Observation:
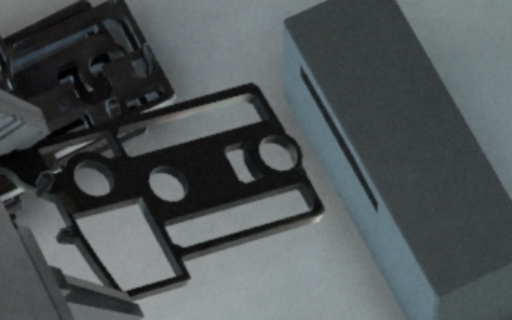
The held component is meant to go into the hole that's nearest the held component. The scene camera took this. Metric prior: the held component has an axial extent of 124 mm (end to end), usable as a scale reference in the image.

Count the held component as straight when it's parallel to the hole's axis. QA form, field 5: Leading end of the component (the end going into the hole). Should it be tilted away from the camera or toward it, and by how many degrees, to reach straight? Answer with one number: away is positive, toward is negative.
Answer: -21°
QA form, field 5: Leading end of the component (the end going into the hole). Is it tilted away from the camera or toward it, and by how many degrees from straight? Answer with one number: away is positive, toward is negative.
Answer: 21°
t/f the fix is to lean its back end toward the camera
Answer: false
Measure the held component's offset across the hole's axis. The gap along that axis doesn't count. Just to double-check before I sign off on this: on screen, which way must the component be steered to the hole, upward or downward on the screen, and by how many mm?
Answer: Downward, 2 mm
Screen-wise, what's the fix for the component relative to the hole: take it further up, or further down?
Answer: Take it further down on the screen.
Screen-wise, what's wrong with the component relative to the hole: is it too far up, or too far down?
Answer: It's too far up on the screen.
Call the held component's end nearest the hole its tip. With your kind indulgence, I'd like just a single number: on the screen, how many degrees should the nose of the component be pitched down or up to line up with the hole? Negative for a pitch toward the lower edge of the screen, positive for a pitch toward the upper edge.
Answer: +7°
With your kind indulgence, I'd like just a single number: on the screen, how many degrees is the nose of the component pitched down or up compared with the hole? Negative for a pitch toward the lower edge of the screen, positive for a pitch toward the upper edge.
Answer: -7°
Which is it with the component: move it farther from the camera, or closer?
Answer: Move it farther from the camera, 19 mm.
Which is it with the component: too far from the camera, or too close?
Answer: Too close to the camera, 19 mm.
